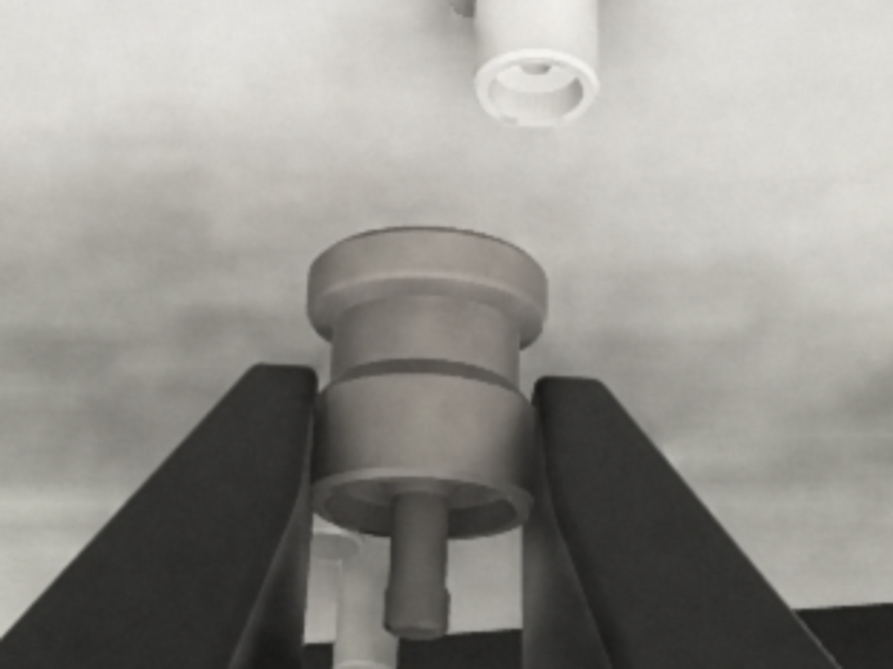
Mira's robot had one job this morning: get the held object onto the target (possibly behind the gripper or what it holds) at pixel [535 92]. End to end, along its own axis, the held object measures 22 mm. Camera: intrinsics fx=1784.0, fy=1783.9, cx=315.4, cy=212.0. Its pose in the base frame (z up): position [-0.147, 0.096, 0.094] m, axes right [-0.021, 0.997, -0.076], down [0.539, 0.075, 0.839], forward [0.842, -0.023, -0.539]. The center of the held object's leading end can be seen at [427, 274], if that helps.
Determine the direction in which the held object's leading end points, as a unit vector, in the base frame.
[-0.12, -0.02, -0.99]

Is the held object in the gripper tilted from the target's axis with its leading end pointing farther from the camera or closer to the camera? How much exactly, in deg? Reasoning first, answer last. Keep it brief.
Leading end at [427, 274]
20 mm back along its center line: [417, 595]
If it were straight, that would be at [412, 581]
The difference has a component of 15.4 px farther from the camera
At about 6.52 px/mm, that's 15.4 / 6.52 = 2.4 mm
Its tail end leans asin(2.4 / 20) = 7° that way, so its leading end points closer to the camera
So: 7° closer

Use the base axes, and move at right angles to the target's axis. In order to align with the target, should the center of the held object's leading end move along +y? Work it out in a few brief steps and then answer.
Move right ≈ 6.5 mm, along [-0.08, 1.00, 0.00]
Move farther from the camera ≈ 0.2 mm, along [1.00, 0.08, 0.00]
y: 6.5 × 1.0 + 0.2 × 0.08 = 6.5 mm
So: Yes

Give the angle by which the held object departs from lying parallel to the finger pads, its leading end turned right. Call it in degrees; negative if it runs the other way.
-1

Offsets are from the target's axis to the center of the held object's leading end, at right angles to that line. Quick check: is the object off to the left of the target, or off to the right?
It's off to the left.

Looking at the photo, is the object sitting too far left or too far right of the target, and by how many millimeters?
Too far left, 6.5 mm

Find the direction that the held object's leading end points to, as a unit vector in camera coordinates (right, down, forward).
[0.06, -0.90, 0.44]

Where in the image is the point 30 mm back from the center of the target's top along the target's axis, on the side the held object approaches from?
[530, 516]

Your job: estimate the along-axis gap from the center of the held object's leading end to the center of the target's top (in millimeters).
14.4

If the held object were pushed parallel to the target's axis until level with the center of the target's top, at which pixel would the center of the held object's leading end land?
[436, 88]

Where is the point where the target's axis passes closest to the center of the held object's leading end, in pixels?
[533, 280]

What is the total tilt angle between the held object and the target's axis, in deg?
7
